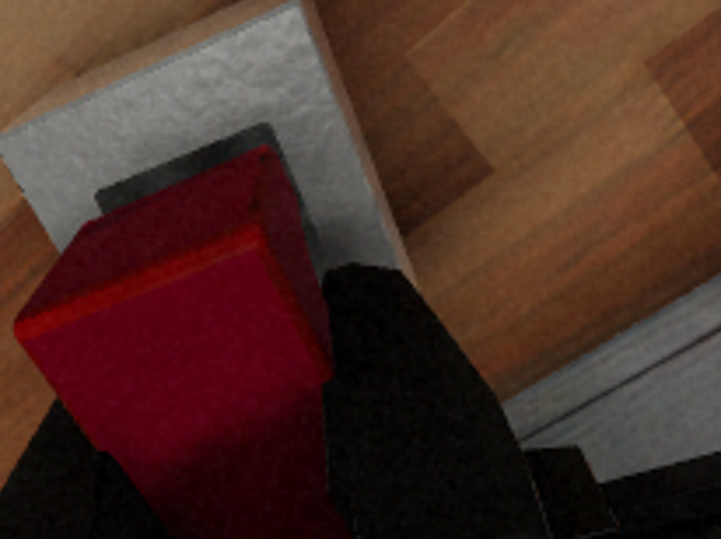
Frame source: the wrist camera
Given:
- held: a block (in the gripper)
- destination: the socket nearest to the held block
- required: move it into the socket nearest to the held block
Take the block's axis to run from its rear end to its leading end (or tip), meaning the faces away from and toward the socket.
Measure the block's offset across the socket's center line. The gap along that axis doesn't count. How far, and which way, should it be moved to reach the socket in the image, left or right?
1.9 mm left
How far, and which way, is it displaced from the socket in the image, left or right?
1.9 mm right
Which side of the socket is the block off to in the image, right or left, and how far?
Right, 1.9 mm
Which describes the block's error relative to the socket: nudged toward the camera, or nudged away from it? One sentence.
It's nudged toward the camera.
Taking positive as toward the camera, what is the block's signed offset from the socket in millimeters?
+2.6 mm
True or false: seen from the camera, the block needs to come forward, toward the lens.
False
